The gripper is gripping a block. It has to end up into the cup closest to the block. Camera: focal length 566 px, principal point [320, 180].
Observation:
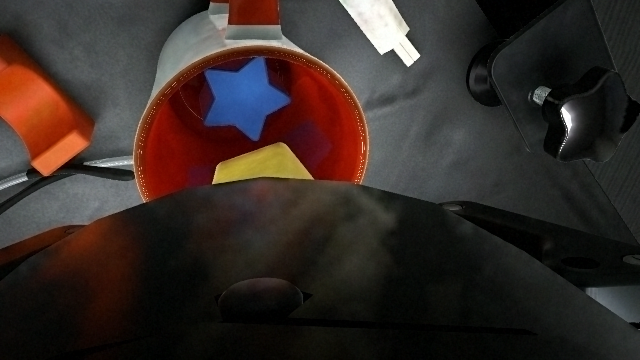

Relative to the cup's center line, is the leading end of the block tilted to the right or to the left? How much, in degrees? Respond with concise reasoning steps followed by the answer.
Leading end at [266, 194]
10 mm back along its center line: [266, 204]
If it were straight, that would be at [271, 207]
The difference has a component of 3.4 px to the left
At about 2.84 px/mm, that's 3.4 / 2.84 = 1.2 mm
Its back end leans asin(1.2 / 10) = 7° that way, so its leading end points to the right
Final answer: Right, 7°
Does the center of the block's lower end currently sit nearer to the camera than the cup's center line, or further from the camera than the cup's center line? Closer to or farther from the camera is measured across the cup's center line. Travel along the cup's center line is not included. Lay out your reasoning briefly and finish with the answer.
Leading end at [266, 194], cup at [257, 163]
Gap along the axis ≈ 12.2 mm
Pushed straight in, it lands at [261, 179]
Its miss has a component of 16.6 px further from the camera
Scale that way ≈ 2.3 px/mm
Offset = 16.6 / 2.3 = 7.2 mm
Final answer: Further
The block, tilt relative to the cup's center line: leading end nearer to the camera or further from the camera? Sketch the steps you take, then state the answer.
Leading end at [266, 194]
10 mm back along its center line: [266, 204]
If it were straight, that would be at [271, 207]
The difference has a component of 4.0 px nearer to the camera
At about 2.41 px/mm, that's 4.0 / 2.41 = 1.7 mm
Its back end leans asin(1.7 / 10) = 10° that way, so its leading end points further from the camera
Final answer: Further
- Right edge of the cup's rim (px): [358, 129]
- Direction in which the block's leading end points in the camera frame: [-0.09, -0.35, 0.93]
